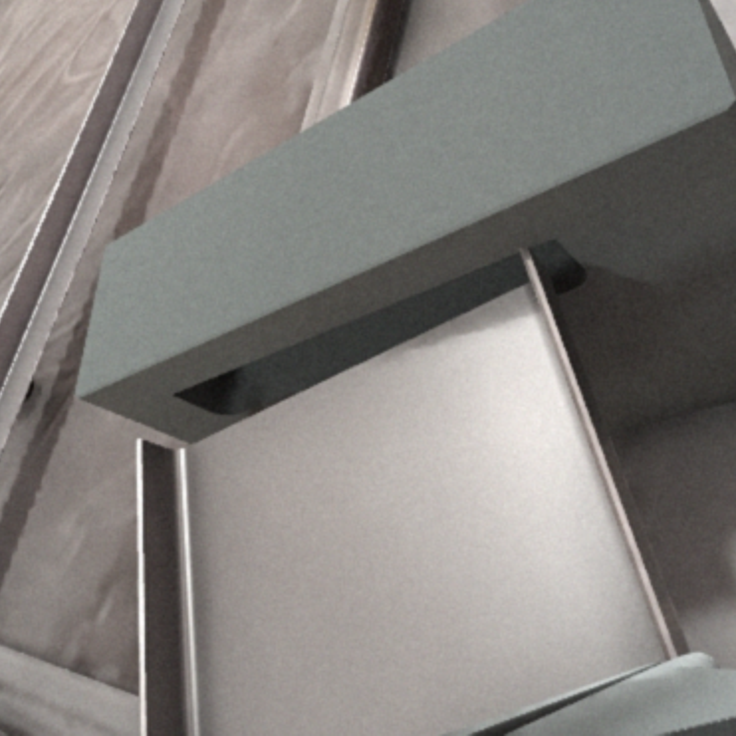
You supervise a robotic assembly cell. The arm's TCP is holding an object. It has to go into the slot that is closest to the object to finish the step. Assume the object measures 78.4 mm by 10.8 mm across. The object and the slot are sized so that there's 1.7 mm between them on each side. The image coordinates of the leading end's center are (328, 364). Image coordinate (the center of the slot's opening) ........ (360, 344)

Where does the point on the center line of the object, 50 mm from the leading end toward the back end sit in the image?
(384, 695)
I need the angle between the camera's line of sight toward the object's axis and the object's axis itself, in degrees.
61°
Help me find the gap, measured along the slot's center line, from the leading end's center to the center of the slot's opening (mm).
5.9 mm
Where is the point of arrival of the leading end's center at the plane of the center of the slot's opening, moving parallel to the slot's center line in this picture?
(328, 333)
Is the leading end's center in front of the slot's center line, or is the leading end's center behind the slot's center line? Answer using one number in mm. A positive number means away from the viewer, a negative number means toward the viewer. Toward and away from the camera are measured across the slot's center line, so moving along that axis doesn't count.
-3.7
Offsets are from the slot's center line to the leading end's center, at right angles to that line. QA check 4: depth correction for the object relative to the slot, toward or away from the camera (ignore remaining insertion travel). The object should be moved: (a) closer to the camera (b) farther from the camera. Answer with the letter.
b
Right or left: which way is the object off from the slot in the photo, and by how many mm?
Left, 5.4 mm
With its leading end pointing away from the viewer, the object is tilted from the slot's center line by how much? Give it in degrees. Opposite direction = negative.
+1
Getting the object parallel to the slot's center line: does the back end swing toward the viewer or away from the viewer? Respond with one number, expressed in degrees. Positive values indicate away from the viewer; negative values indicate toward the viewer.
+1
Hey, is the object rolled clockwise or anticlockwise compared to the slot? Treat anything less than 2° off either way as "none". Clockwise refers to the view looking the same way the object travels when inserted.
clockwise
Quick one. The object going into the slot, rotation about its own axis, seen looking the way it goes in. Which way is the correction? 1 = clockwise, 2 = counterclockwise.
2
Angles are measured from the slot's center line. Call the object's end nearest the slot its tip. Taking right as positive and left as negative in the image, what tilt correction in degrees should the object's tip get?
9°
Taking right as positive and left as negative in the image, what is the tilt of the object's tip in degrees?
-9°
